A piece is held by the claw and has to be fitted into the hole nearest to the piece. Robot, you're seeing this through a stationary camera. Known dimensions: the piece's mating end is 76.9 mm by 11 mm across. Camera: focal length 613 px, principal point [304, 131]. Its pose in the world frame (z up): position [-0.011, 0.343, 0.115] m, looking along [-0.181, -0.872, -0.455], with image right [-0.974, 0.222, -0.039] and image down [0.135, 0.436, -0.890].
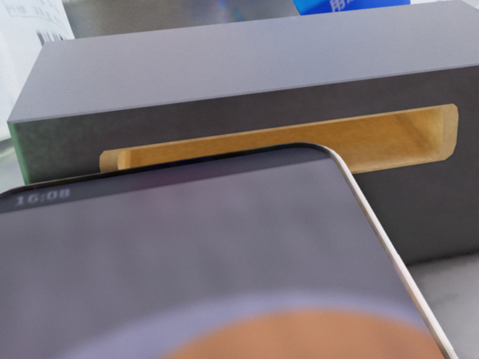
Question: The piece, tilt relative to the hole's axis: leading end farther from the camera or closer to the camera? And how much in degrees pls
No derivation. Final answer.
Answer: closer, 5°
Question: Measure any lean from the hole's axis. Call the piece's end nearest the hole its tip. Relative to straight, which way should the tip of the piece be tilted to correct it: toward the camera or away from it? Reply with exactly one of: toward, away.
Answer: away
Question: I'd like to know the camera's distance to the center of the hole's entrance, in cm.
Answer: 15.1 cm
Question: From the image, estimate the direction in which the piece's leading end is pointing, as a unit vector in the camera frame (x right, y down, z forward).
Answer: [-0.26, -0.51, 0.82]
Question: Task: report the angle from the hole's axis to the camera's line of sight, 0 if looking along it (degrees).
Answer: 31°
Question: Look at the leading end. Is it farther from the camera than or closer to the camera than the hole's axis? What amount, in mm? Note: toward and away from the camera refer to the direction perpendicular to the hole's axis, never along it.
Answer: closer, 6.7 mm
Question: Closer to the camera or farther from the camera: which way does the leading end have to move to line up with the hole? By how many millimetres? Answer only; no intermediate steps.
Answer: farther, 6.7 mm
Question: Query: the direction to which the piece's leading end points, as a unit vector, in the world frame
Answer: [0.04, -1.00, 0.09]
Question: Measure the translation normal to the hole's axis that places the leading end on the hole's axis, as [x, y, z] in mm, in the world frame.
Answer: [-29.6, 0.0, -3.4]
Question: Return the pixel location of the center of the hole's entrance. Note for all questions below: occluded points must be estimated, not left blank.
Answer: [289, 155]
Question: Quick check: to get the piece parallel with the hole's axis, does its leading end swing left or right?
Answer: right
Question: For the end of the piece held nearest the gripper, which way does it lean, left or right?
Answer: right
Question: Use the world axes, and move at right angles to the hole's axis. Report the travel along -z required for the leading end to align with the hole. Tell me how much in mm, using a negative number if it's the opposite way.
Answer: 3.4
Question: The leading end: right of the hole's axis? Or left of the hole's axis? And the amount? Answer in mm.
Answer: left, 29.0 mm
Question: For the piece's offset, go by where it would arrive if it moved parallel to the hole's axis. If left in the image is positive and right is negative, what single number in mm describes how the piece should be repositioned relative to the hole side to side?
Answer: -29.0 mm
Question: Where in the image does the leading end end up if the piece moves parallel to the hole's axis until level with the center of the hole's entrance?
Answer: [165, 160]
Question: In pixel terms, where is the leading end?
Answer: [166, 178]
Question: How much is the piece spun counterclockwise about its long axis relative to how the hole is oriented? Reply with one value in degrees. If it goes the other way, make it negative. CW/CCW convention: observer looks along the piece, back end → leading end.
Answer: 0
